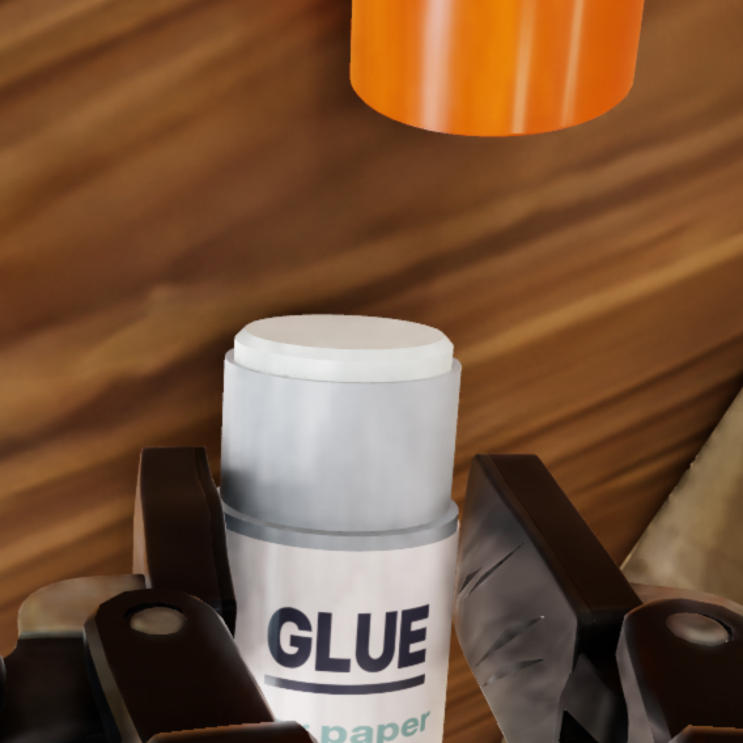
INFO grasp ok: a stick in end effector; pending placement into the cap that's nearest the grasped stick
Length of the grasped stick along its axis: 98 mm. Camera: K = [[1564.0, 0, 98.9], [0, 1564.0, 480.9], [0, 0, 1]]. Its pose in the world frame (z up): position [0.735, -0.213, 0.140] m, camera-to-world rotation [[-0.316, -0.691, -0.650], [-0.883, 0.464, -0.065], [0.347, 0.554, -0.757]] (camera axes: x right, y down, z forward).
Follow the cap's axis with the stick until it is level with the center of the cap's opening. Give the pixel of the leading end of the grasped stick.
x=347, y=126
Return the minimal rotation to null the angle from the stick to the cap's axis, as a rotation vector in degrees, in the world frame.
[-5, -18, 13]
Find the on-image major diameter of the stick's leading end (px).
218
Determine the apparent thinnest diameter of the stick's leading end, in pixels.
37
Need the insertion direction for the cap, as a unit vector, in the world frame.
[0.97, -0.25, 0.00]
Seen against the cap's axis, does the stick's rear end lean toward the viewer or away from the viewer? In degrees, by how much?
23 degrees toward
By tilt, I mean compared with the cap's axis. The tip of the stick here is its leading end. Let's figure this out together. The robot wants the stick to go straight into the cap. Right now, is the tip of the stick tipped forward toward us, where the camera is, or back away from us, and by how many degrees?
Back away from us, 23 degrees.
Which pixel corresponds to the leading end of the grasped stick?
x=343, y=329
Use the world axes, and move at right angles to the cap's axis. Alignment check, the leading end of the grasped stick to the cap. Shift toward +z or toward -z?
-z
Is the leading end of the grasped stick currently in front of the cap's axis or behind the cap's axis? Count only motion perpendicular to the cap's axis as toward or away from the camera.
in front
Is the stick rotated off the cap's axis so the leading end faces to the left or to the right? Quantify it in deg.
1 degree right
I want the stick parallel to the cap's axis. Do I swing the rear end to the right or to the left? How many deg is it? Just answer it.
1 degree right
